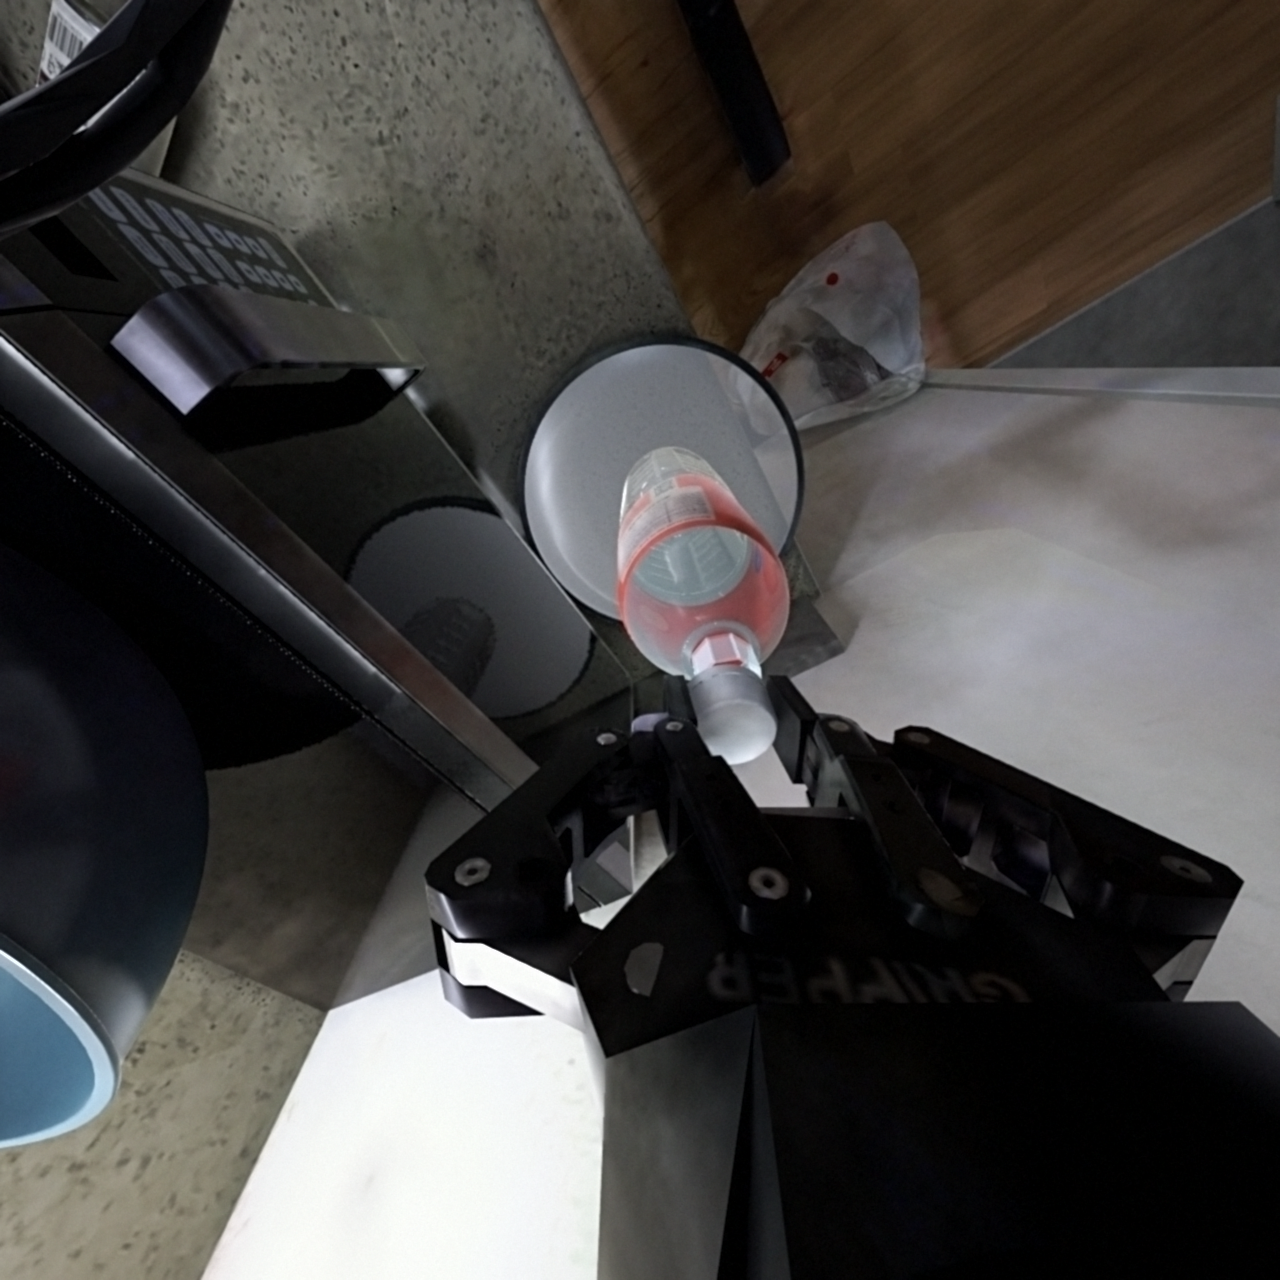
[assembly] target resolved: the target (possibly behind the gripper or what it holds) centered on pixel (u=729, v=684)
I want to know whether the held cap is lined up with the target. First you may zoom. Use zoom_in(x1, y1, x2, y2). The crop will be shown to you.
zoom_in(650, 610, 790, 750)
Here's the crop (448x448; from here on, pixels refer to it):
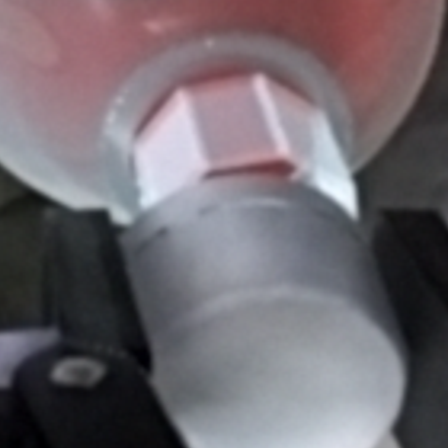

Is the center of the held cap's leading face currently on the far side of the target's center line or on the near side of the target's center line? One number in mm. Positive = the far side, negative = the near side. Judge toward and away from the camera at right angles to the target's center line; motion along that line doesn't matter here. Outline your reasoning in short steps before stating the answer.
Leading end at [235, 279], target at [253, 239]
Gap along the axis ≈ 3.5 mm
Pushed straight on, it lands at [230, 261]
Its miss has a component of 15.2 px to the far side
Scale that way ≈ 6.75 px/mm
Offset = 15.2 / 6.75 = 2.3 mm
Answer: 2.3

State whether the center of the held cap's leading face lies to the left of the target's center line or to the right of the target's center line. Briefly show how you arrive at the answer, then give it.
Leading end at [235, 279], target at [253, 239]
Gap along the axis ≈ 3.5 mm
Pushed straight on, it lands at [230, 261]
Its miss has a component of 28.4 px left
Scale that way ≈ 8.56 px/mm
Offset = 28.4 / 8.56 = 3.3 mm
Answer: Left

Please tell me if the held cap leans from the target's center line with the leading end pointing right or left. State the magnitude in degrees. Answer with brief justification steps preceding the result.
Leading end at [235, 279]
20 mm back along its center line: [268, 402]
If it were straight, that would be at [266, 396]
The difference has a component of 0.2 px right
At about 9.61 px/mm, that's 0.2 / 9.61 = 0.0 mm
Its back end leans asin(0.0 / 20) = 0° that way
Answer: 0°
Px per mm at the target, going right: 8.6
